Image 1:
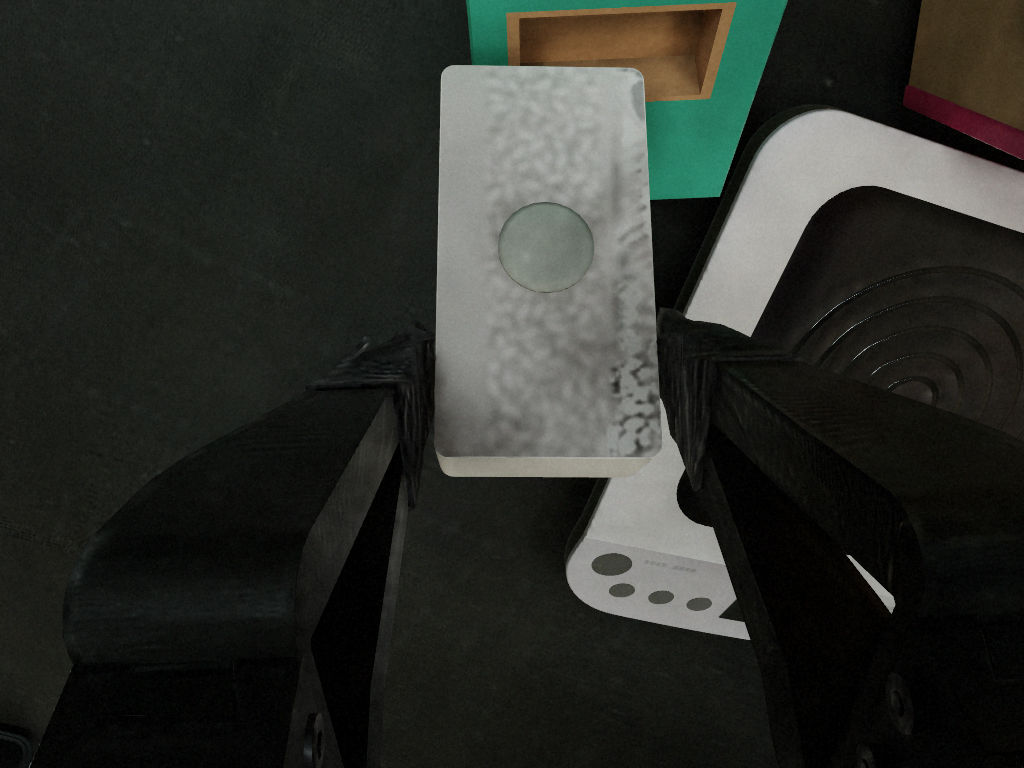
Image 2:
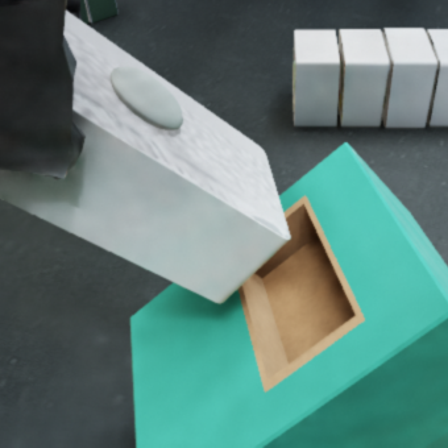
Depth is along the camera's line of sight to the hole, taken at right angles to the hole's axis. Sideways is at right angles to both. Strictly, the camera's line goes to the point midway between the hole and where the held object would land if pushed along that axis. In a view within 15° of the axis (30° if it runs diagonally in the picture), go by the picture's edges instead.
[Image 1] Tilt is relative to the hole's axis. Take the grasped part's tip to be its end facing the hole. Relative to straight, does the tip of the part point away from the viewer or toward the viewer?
toward

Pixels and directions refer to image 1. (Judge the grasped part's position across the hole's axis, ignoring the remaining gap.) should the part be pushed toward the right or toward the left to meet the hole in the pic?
toward the right

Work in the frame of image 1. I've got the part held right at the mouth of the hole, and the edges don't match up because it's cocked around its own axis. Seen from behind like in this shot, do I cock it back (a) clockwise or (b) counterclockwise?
b

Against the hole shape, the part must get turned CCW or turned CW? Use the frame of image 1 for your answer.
CCW

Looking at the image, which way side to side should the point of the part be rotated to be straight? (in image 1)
Left
